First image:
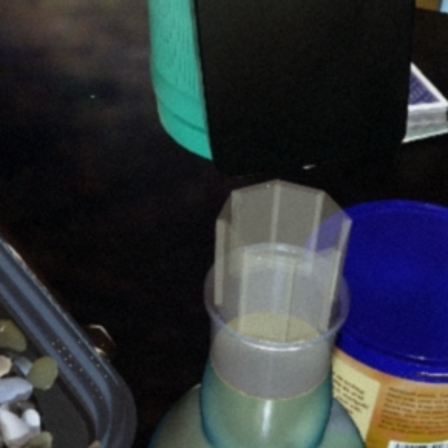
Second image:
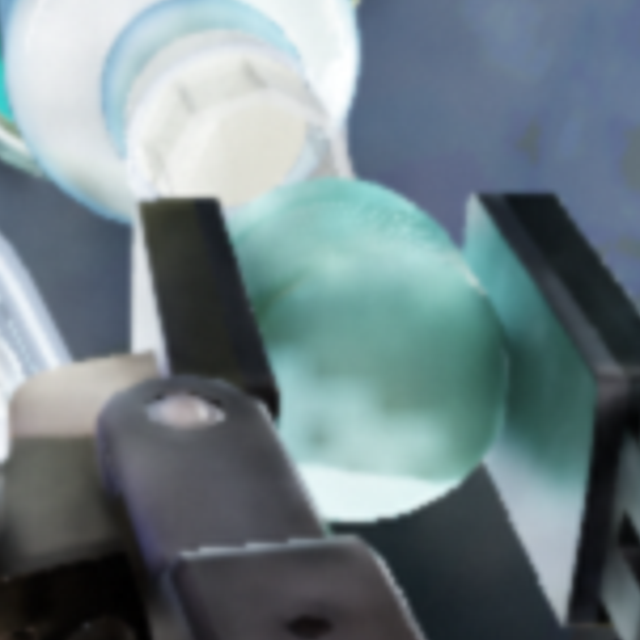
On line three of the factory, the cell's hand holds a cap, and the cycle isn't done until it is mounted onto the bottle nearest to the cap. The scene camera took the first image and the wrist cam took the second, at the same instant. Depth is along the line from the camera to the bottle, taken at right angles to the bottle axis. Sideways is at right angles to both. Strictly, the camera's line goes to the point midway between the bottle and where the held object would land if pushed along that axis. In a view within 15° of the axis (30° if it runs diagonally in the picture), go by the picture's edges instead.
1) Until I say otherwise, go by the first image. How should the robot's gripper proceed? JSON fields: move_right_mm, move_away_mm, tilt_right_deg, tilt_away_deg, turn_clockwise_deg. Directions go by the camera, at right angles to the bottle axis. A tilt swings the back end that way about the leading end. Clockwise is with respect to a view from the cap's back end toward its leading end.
{"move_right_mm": 5.0, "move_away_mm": 4.6, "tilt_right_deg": 2, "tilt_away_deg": 0, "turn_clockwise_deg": 0}
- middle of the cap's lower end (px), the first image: [258, 112]
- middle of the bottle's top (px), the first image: [285, 220]
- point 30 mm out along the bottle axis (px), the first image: [305, 25]
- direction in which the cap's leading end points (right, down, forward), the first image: [-0.10, 0.66, 0.74]
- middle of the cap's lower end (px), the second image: [322, 303]
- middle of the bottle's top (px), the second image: [257, 187]
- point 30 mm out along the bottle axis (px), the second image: [310, 275]
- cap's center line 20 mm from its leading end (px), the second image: [364, 388]
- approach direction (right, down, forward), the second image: [-0.03, -0.31, 0.95]
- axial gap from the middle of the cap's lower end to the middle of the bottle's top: 20.0 mm
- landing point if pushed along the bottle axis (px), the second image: [286, 242]
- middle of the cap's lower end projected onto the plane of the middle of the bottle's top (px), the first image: [250, 235]
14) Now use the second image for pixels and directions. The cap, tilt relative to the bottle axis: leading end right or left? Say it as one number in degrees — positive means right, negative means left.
2
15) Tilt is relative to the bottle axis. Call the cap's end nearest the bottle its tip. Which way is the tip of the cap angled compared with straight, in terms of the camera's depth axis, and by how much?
Toward the camera, 2°
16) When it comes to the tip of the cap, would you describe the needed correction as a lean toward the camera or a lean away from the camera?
Away
